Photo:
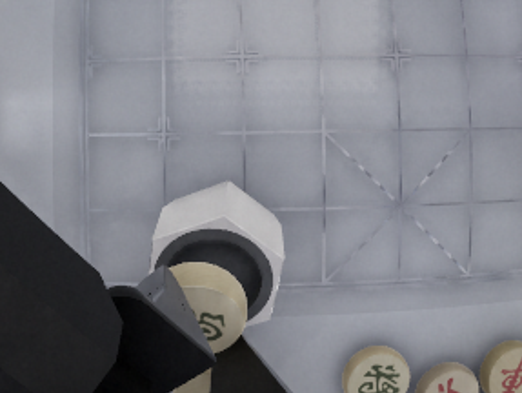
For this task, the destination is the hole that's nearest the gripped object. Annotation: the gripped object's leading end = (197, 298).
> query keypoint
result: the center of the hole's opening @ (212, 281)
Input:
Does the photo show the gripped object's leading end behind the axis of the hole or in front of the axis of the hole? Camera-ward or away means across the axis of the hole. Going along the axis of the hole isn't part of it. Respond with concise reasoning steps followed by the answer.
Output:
Leading end at (197, 298), hole at (212, 281)
Gap along the axis ≈ 16.4 mm
Pushed straight in, it lands at (200, 275)
Its miss has a component of 4.9 px toward the viewer
Scale that way ≈ 2.14 px/mm
Offset = 4.9 / 2.14 = 2.3 mm
Final answer: In front

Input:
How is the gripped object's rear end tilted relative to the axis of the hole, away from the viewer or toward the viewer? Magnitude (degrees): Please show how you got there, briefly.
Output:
If it were straight, the gripped object would be seen about 34° from end-on
It's seen about 40° from end-on
Its rear end leans 40 - 34 = 6° away from the viewer, so its leading end points toward the viewer
Final answer: 6 degrees away
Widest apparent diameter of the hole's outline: 97 px
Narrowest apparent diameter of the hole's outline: 81 px
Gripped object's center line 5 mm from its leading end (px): (196, 307)
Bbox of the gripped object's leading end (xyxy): [149, 260, 245, 332]
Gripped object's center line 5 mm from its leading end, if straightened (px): (195, 306)
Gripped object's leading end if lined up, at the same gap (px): (210, 305)
